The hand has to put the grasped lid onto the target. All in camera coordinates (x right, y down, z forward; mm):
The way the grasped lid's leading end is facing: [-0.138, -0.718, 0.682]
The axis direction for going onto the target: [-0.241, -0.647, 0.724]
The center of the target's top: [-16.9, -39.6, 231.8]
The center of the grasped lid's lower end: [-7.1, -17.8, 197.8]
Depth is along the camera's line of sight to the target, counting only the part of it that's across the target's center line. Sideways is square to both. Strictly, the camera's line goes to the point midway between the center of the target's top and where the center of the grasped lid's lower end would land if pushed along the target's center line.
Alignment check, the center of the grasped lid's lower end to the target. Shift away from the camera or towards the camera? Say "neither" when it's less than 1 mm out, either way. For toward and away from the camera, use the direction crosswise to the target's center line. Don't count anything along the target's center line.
away

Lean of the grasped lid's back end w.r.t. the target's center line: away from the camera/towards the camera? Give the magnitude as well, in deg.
away, 3 degrees

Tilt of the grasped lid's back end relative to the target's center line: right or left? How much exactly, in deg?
left, 7 degrees
